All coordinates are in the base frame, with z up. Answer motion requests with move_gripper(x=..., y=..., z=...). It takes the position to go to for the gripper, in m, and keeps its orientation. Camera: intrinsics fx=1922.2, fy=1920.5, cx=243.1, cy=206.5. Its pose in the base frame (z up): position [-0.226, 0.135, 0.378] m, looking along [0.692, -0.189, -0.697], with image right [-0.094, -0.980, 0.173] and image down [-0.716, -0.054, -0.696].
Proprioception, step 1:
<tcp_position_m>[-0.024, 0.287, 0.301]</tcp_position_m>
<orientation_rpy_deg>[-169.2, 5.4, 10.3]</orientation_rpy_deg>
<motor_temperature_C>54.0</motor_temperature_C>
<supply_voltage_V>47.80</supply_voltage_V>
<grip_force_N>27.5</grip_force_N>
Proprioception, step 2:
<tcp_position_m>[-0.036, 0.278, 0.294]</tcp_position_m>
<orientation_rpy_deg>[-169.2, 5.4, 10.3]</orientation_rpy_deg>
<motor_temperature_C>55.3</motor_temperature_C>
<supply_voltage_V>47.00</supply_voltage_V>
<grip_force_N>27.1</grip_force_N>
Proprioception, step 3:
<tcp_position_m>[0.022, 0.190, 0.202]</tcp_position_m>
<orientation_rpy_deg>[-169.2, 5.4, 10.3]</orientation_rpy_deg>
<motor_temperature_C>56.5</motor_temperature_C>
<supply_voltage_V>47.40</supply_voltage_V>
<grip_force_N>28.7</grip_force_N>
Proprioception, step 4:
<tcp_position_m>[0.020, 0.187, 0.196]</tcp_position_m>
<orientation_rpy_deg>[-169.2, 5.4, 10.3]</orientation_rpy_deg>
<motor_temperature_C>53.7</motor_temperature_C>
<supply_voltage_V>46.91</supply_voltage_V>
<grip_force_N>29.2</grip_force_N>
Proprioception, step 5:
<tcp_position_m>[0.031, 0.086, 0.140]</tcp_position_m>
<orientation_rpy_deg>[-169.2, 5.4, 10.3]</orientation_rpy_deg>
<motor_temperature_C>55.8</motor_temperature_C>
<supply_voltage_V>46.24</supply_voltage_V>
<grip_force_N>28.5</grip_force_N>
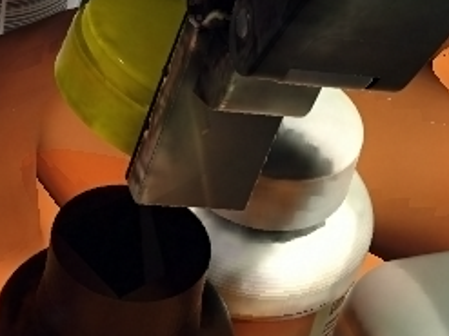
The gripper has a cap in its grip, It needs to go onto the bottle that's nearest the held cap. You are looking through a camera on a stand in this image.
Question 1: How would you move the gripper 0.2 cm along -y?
move_gripper(x=0.031, y=0.084, z=0.140)
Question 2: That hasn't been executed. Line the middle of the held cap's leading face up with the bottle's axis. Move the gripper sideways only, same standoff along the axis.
move_gripper(x=0.030, y=0.086, z=0.140)
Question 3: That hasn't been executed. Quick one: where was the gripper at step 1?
[-0.024, 0.287, 0.301]
